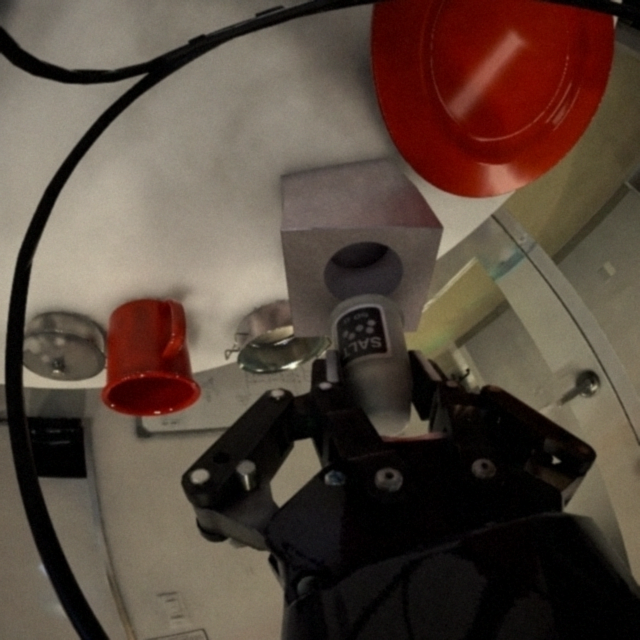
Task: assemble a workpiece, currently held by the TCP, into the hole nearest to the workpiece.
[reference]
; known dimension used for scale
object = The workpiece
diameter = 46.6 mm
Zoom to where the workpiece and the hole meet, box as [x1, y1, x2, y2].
[150, 140, 490, 480]
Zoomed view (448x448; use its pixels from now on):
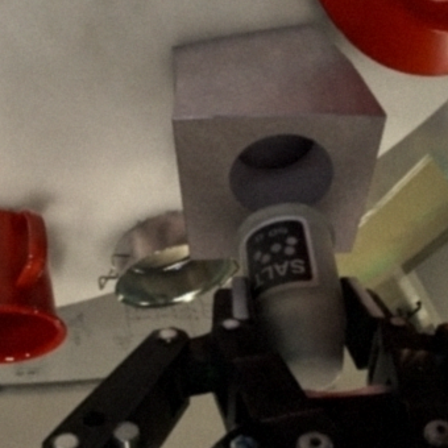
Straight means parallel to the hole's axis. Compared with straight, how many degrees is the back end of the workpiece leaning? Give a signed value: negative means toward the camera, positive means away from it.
-5.0°
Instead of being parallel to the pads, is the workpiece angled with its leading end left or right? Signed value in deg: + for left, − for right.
0.4
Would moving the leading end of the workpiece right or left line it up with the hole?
Right
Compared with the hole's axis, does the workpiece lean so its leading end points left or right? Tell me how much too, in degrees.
0.1° right
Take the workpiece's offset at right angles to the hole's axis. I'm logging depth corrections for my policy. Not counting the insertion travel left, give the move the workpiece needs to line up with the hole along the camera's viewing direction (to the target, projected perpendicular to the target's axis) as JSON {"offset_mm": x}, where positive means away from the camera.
{"offset_mm": -22.7}
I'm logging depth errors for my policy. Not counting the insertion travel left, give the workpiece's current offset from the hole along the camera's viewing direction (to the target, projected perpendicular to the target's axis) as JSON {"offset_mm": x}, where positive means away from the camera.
{"offset_mm": 22.7}
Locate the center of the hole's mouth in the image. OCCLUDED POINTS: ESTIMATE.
(282, 178)
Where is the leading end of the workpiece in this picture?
(284, 240)
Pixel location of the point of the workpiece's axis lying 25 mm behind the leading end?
(291, 281)
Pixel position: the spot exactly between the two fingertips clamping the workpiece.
(291, 296)
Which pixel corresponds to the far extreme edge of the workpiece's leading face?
(290, 274)
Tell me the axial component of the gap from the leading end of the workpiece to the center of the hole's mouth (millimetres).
16.9
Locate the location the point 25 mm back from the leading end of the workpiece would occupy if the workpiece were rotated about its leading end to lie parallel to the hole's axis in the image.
(291, 284)
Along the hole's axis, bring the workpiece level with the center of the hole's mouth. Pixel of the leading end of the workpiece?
(280, 215)
